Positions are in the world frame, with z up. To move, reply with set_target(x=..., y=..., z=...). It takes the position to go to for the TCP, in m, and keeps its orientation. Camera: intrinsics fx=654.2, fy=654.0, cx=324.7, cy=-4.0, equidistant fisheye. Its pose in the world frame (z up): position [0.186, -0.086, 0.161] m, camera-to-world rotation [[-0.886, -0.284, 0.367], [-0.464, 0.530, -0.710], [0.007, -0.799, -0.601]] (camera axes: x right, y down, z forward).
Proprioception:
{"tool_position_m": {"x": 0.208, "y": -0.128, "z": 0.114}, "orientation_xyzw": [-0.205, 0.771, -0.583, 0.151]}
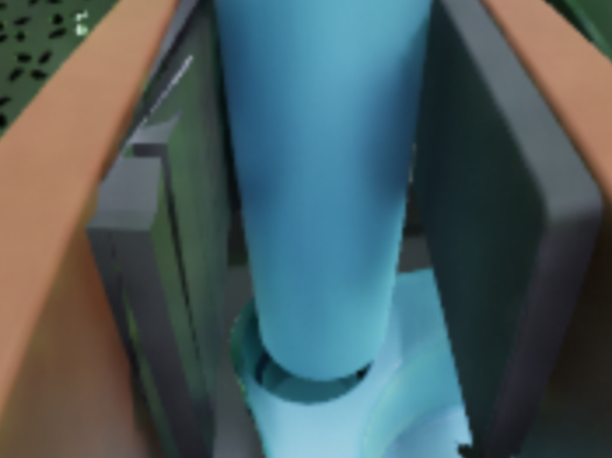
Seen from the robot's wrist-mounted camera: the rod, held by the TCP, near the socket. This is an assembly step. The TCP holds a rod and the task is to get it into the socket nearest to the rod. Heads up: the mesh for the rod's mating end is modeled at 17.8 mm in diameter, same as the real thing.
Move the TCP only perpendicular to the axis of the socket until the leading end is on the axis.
set_target(x=0.210, y=-0.127, z=0.114)

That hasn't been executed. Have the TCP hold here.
set_target(x=0.208, y=-0.128, z=0.114)
